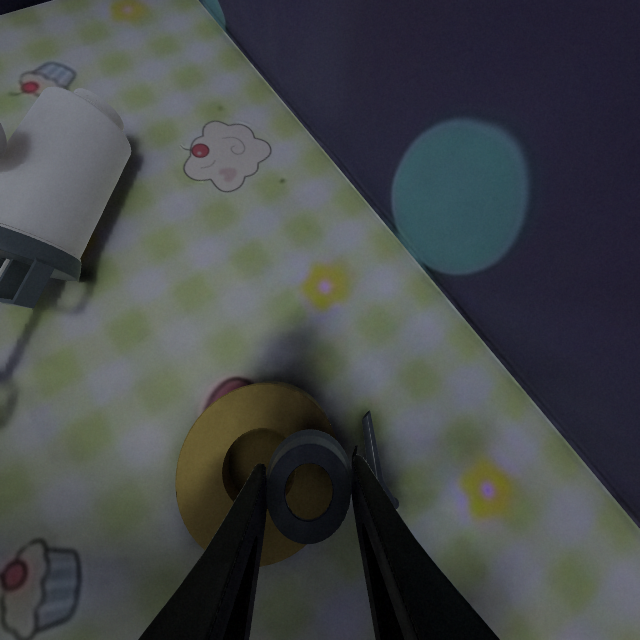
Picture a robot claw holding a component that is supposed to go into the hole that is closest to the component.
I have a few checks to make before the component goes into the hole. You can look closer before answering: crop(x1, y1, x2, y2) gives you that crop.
crop(180, 300, 430, 550)
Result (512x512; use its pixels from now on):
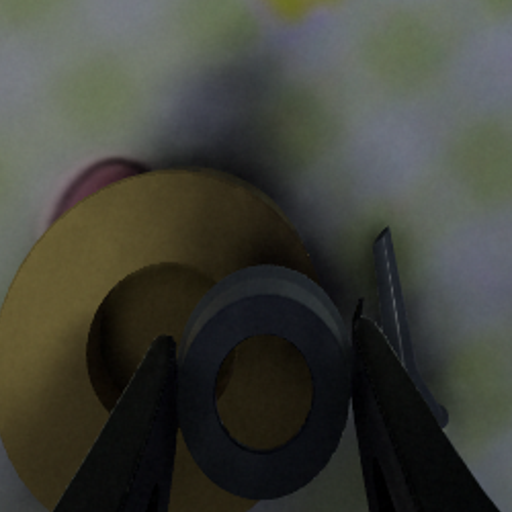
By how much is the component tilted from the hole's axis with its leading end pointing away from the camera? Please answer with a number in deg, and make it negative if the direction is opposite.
5
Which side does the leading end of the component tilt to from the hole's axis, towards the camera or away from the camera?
away
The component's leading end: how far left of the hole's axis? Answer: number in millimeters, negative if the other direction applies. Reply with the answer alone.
-23.3
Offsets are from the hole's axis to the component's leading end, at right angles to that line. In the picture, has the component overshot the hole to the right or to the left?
It has overshot to the right.
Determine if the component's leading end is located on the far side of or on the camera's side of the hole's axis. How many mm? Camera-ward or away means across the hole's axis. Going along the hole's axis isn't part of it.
camera's side, 10.2 mm
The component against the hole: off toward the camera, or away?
toward the camera
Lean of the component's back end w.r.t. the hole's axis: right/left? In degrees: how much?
left, 2°
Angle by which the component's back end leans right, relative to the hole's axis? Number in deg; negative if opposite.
-2
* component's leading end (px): (264, 360)
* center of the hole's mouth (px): (163, 344)
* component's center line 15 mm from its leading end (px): (264, 391)
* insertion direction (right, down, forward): [-0.06, 0.22, 0.97]
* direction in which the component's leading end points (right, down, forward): [-0.04, 0.32, 0.95]
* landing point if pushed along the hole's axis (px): (264, 321)
